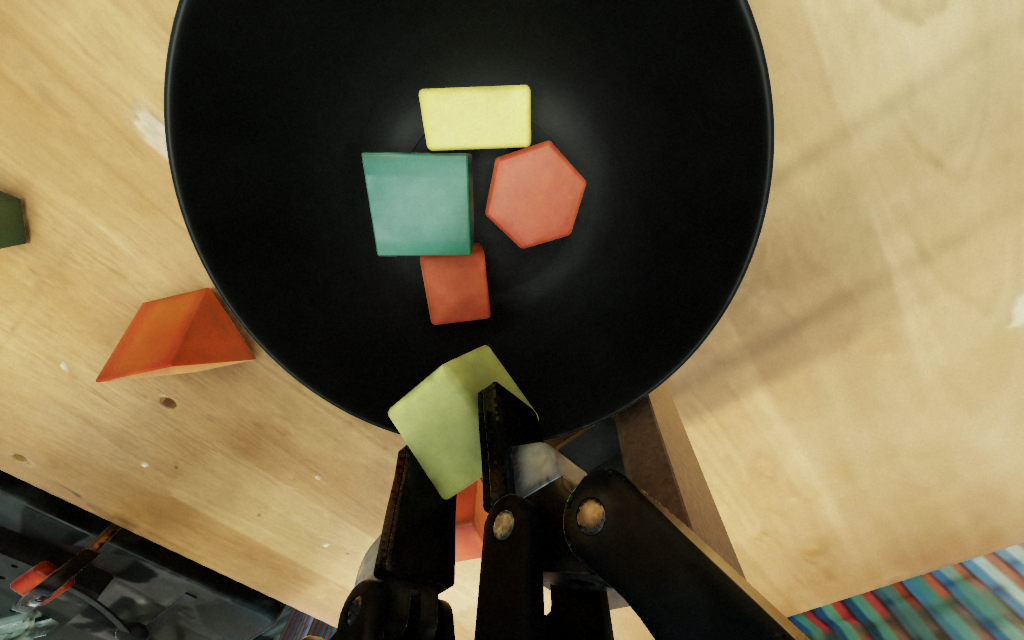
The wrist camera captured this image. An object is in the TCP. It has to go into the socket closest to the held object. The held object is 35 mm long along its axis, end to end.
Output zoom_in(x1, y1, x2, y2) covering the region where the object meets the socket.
zoom_in(390, 260, 770, 640)
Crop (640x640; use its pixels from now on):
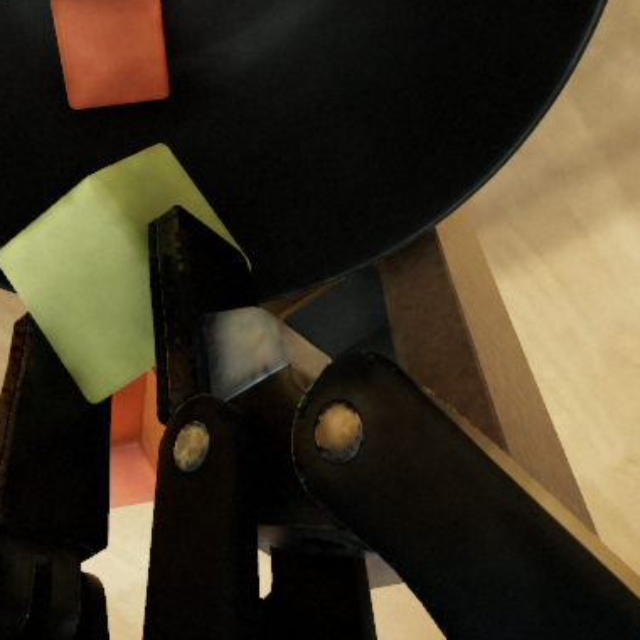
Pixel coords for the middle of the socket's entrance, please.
(333, 341)
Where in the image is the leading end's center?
(179, 333)
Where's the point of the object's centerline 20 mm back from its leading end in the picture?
(122, 252)
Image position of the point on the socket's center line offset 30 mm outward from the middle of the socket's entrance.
(250, 269)
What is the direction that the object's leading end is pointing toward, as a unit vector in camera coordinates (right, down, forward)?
[0.60, 0.79, -0.14]
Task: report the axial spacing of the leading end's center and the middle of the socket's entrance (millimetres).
35
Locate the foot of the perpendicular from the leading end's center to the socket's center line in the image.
(235, 255)
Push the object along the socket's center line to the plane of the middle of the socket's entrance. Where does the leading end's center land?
(287, 416)
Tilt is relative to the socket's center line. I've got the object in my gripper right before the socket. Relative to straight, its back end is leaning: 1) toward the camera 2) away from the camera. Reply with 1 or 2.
2
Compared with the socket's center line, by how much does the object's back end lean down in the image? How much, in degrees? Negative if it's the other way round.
-15
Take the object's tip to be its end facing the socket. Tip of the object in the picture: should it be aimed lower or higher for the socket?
higher
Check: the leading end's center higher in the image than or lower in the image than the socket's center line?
lower
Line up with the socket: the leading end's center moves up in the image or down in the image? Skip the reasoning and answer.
up
